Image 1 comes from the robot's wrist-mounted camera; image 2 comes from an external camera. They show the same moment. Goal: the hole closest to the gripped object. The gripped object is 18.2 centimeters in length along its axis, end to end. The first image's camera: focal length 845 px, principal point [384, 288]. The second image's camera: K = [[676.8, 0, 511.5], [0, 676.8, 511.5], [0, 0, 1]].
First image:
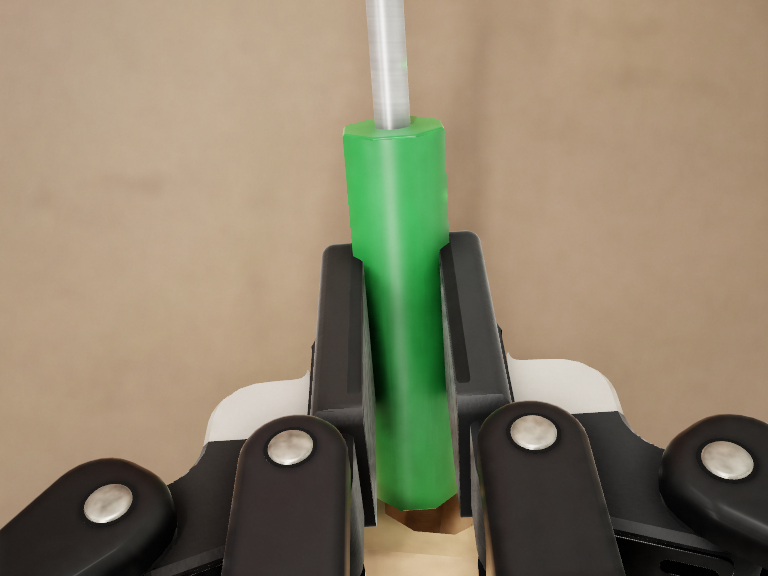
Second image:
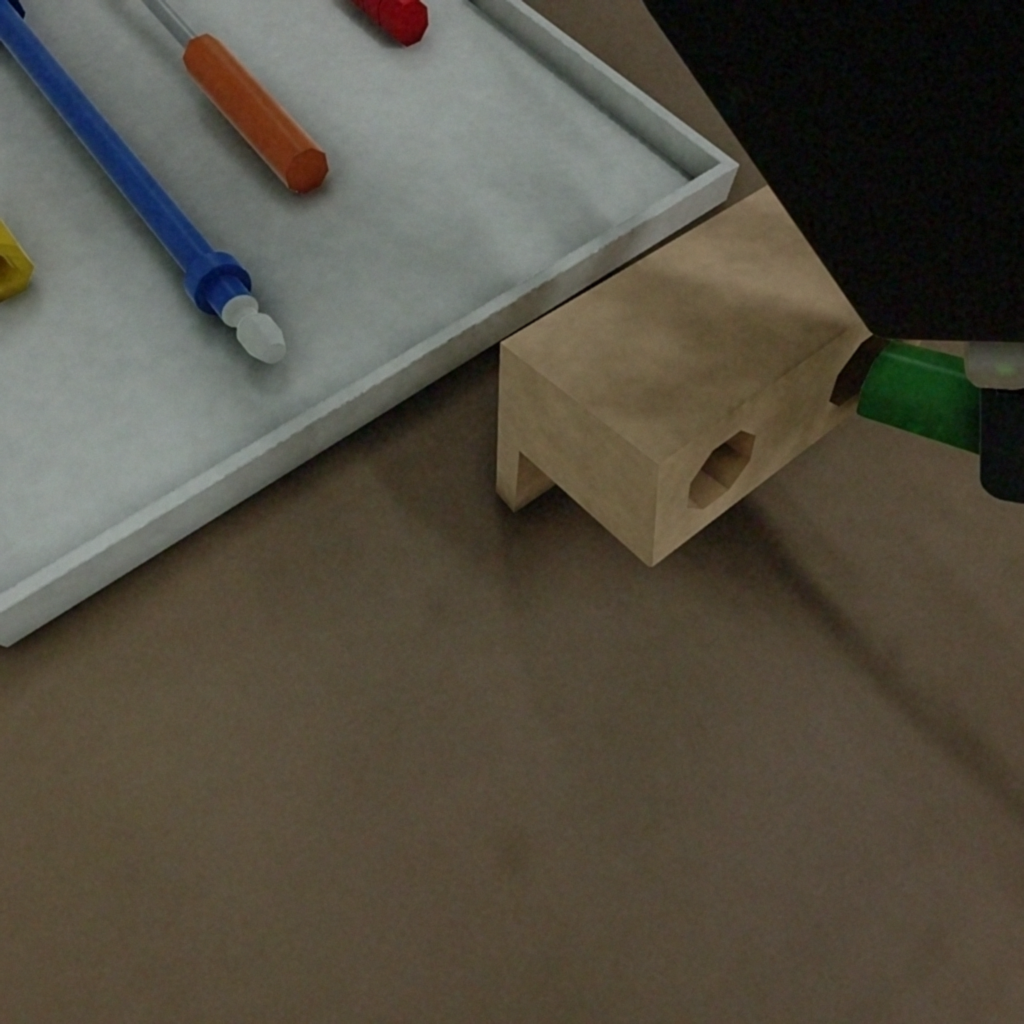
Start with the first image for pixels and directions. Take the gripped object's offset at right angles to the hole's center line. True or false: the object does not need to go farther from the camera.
True

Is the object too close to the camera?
No.

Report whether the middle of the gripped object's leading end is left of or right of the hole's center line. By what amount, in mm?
left, 2.9 mm

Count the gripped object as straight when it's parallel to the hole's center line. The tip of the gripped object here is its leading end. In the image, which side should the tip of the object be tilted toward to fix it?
Left

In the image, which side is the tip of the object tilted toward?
Right

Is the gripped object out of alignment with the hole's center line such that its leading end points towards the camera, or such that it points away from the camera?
away

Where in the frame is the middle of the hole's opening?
[431, 507]

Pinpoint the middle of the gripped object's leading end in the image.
[416, 485]

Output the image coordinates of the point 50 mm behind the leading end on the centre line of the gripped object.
[397, 195]

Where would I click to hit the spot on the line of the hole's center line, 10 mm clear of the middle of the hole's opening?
[438, 452]

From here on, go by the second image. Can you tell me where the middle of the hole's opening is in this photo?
[861, 367]

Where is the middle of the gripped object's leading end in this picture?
[875, 379]

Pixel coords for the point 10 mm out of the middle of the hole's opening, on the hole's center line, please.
[911, 395]

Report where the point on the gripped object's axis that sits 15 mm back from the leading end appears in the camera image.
[964, 405]

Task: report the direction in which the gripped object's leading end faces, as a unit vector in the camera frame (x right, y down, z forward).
[-0.71, -0.41, 0.58]

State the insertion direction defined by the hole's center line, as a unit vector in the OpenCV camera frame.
[-0.60, -0.59, 0.54]

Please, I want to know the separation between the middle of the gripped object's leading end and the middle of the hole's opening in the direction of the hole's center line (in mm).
2.2 mm

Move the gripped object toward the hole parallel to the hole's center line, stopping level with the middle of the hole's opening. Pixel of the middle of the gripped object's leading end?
[865, 373]

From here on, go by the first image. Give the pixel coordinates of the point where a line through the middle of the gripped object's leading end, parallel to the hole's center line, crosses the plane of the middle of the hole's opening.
[414, 497]
